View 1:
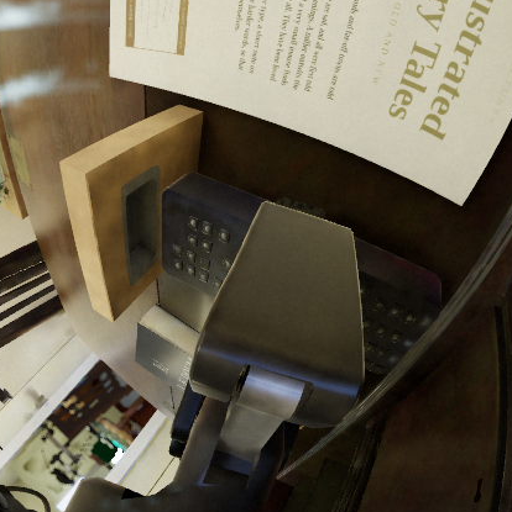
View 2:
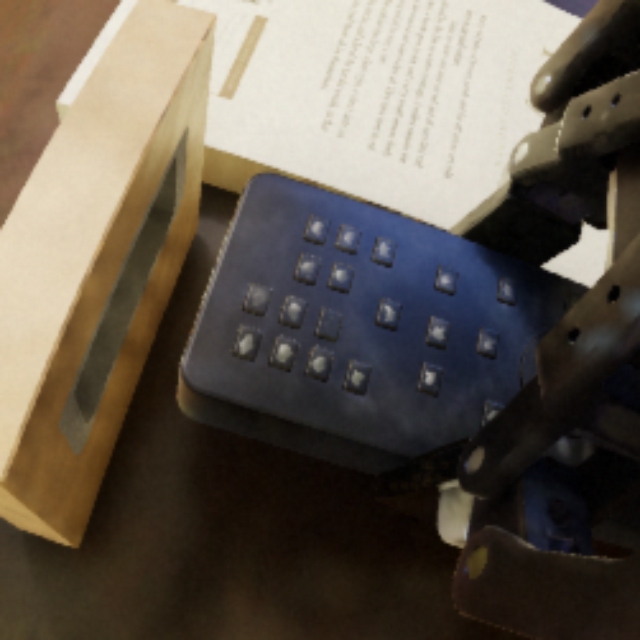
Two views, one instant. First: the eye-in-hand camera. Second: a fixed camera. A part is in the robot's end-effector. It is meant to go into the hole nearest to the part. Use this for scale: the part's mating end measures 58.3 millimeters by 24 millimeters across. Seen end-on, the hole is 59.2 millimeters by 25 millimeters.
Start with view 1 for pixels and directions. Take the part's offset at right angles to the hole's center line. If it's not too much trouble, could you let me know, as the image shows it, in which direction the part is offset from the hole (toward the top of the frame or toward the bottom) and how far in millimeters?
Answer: Toward the top of the frame, 10.9 mm
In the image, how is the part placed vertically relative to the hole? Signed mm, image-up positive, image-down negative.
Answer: +10.9 mm
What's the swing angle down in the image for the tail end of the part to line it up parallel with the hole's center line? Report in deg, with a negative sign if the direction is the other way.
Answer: 1
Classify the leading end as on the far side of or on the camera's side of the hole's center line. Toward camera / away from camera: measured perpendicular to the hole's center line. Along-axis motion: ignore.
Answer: camera's side
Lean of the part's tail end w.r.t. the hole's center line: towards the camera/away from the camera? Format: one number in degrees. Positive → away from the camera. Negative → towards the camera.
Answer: 0
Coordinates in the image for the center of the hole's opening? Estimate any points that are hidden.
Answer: (142, 229)
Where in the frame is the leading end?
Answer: (172, 222)
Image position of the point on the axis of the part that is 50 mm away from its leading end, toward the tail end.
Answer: (257, 261)
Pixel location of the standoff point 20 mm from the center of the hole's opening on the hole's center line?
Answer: (171, 244)
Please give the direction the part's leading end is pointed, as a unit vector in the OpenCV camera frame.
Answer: [-0.88, -0.40, 0.27]
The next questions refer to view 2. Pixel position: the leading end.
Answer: (210, 287)
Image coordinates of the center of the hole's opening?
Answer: (130, 288)
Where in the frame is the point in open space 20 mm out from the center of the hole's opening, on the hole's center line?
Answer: (217, 315)
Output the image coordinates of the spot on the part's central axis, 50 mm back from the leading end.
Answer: (416, 353)
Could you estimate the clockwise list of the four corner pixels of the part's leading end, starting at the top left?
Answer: (249, 170), (238, 220), (172, 409), (175, 375)
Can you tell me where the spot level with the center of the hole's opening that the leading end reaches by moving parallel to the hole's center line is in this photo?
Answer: (145, 267)
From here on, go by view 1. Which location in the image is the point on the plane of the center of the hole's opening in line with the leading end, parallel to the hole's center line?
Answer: (149, 211)
